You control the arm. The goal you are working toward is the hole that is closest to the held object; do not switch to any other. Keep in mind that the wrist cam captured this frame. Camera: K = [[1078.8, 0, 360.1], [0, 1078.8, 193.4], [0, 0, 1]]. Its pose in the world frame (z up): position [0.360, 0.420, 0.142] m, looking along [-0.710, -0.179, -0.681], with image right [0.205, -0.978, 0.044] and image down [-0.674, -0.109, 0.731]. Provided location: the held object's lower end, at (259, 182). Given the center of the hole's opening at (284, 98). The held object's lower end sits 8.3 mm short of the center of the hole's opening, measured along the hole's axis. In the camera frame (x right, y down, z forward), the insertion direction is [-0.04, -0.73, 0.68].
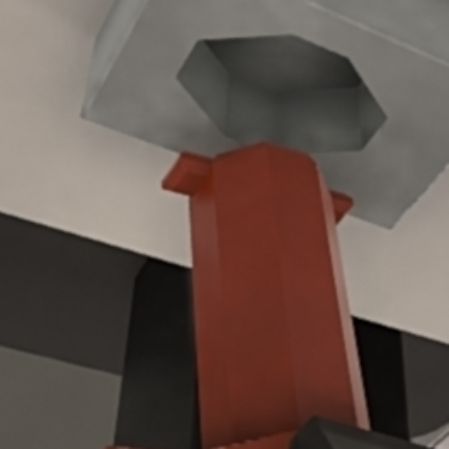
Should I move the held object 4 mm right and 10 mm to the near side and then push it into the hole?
No. Tilt the held object's tail end 6° left and 3° to the near side, pivoting on its leading end. Then make that move, and guide it straight in.
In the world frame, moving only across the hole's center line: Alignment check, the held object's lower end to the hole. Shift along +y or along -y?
-y
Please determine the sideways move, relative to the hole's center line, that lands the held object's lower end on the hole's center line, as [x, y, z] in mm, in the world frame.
[10.4, -2.2, 0.0]
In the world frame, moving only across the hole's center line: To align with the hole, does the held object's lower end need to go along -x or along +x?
+x
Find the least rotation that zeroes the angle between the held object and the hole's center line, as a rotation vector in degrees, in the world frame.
[-6, 2, 0]
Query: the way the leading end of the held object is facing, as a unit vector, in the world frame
[0.04, 0.11, -0.99]
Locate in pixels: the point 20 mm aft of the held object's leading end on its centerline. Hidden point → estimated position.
(270, 289)
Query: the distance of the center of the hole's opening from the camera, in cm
16.5 cm
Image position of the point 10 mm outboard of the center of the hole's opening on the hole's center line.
(283, 144)
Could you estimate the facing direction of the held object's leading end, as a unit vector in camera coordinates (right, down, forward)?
[-0.14, -0.76, 0.63]
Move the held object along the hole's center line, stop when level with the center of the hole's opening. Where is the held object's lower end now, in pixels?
(260, 145)
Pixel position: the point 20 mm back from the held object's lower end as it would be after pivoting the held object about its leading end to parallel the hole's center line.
(256, 285)
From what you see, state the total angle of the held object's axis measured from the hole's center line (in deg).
7
